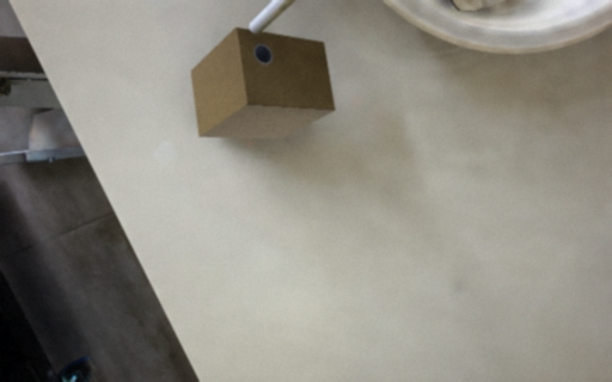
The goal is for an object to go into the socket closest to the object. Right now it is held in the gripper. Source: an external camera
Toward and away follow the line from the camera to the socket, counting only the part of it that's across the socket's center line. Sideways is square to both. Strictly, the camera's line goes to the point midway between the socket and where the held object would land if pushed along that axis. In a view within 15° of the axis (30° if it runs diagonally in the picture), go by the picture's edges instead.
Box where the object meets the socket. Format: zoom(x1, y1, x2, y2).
zoom(190, 0, 310, 120)
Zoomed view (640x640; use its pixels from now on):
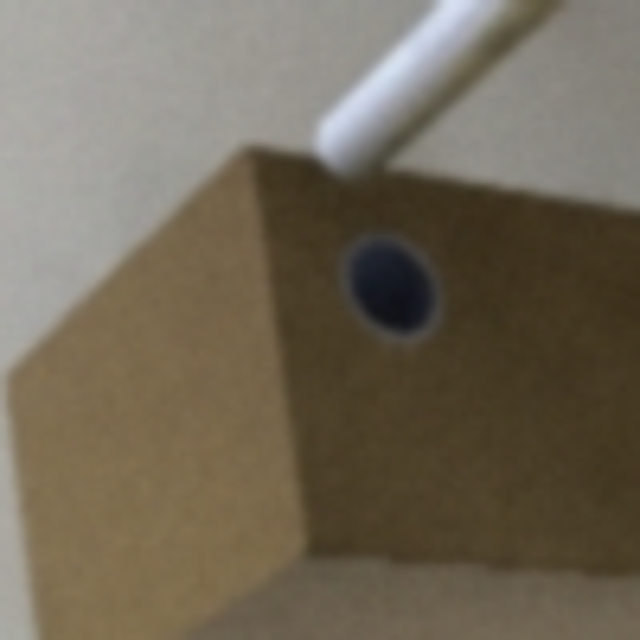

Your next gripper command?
Tilt the object's tail end 4° away from the camera, pivoting on its leading end. Move the object 8 mm down in the image. Then guide it straight in.
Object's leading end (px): x=348, y=148
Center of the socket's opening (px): x=392, y=287
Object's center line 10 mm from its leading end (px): x=426, y=76
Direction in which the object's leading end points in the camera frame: [-0.54, 0.16, 0.83]
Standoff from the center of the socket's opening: 5 mm
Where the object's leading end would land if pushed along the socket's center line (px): x=310, y=183
